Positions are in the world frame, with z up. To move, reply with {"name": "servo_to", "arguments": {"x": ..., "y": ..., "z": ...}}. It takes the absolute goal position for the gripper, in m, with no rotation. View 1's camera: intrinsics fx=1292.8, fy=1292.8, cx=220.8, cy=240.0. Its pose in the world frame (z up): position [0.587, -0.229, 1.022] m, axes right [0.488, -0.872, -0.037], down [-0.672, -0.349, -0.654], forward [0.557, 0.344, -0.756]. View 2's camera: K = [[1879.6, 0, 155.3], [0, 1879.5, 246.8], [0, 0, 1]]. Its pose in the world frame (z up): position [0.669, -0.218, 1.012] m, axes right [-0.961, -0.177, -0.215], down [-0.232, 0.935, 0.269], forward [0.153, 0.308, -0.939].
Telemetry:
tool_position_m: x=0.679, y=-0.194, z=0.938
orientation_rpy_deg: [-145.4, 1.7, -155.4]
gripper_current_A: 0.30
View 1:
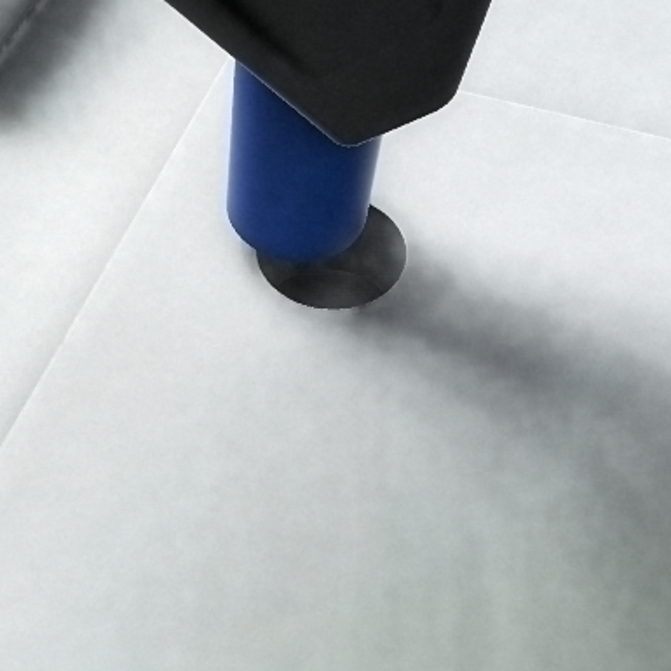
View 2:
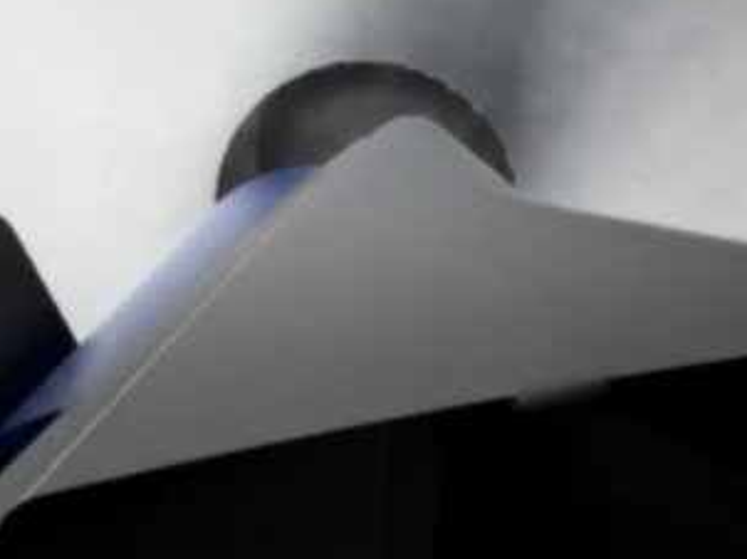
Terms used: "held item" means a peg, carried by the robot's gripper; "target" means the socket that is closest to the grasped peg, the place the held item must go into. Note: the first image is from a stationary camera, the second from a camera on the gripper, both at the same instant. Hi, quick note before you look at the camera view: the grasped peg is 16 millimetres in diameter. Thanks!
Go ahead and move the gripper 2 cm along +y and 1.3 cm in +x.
{"name": "servo_to", "arguments": {"x": 0.692, "y": -0.174, "z": 0.938}}
